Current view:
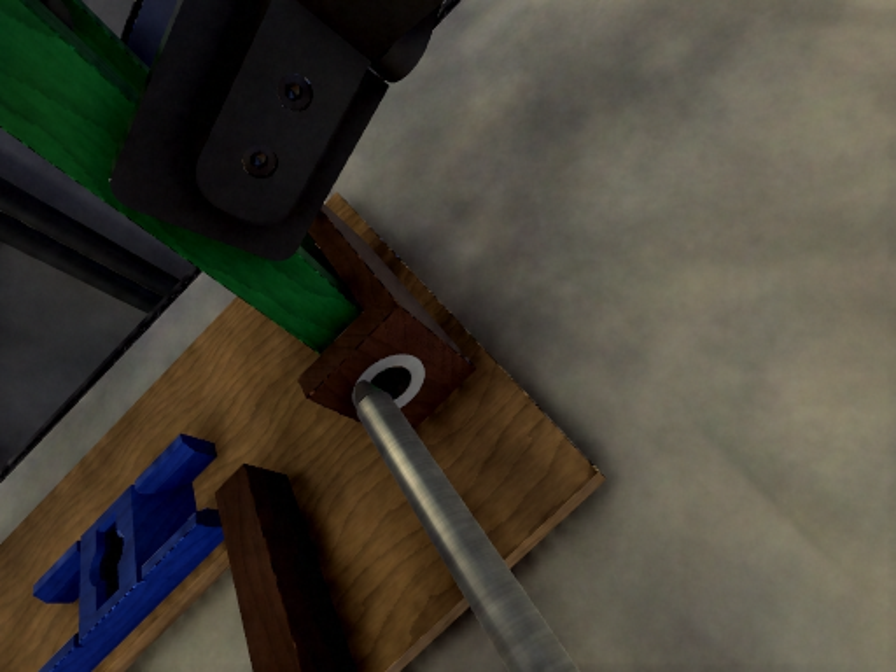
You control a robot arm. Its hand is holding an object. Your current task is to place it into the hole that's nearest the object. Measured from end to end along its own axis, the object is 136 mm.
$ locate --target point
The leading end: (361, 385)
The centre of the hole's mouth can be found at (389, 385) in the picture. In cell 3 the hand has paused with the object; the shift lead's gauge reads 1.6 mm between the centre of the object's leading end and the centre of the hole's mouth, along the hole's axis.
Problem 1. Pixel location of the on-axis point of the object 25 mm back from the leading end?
(407, 458)

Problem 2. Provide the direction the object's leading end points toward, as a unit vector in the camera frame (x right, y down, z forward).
[-0.52, -0.56, 0.64]

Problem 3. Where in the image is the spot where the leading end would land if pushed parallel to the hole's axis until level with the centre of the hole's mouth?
(358, 381)

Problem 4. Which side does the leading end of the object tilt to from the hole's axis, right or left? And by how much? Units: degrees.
1° left

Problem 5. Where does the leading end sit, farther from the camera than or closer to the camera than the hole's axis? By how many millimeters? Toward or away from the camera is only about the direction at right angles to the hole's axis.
8.0 mm closer

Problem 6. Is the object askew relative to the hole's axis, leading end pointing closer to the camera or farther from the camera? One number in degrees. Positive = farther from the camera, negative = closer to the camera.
0

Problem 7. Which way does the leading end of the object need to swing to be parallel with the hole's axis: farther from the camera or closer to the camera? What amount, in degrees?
0°

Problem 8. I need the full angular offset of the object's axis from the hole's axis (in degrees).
1
